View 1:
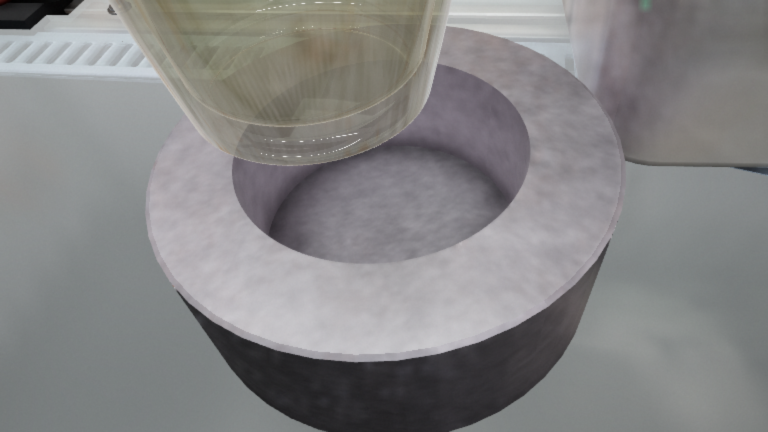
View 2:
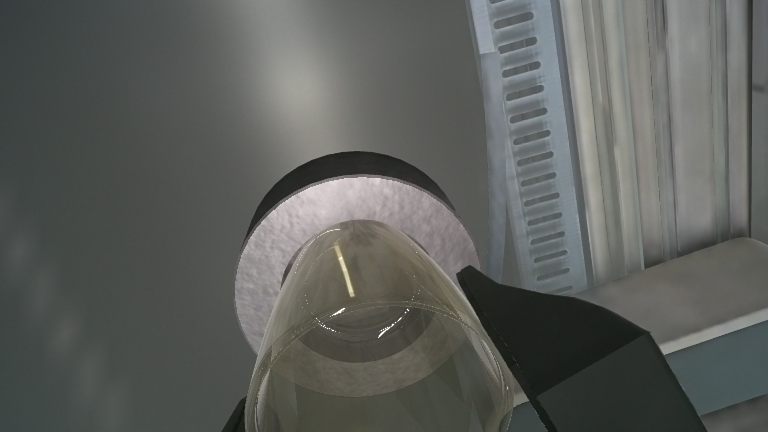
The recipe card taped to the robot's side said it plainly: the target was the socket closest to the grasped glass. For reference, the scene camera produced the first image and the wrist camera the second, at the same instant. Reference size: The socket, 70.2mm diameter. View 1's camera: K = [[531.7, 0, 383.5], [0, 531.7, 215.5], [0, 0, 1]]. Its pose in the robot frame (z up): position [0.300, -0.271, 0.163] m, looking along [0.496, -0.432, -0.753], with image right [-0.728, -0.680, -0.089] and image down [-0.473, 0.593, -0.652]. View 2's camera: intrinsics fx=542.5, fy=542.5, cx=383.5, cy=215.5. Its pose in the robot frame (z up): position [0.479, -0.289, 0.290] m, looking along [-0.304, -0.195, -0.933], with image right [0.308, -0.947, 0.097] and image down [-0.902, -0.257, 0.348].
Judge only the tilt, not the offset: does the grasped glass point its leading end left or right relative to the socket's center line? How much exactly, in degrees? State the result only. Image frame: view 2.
left, 1°
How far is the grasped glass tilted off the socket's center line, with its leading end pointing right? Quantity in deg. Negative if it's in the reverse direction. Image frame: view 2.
-1
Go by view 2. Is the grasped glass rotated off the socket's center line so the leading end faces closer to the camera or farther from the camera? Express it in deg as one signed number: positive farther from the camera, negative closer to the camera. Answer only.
-1
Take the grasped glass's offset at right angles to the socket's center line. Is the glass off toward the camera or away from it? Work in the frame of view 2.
toward
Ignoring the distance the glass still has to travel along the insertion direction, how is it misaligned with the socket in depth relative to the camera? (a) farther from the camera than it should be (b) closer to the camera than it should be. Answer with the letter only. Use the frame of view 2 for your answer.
b
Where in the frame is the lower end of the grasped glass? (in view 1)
(311, 86)
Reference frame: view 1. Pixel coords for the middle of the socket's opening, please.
(378, 143)
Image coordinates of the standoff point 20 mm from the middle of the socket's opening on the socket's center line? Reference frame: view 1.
(369, 71)
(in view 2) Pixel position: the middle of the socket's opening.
(360, 295)
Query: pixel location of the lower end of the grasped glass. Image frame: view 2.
(359, 280)
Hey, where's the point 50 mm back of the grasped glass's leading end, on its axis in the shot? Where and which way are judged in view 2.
(371, 353)
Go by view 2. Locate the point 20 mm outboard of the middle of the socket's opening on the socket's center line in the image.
(363, 319)
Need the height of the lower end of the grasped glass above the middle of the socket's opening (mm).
13.8 mm
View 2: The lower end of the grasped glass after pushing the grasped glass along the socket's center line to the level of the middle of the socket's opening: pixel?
(357, 265)
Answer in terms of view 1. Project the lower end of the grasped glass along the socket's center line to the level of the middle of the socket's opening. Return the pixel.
(322, 133)
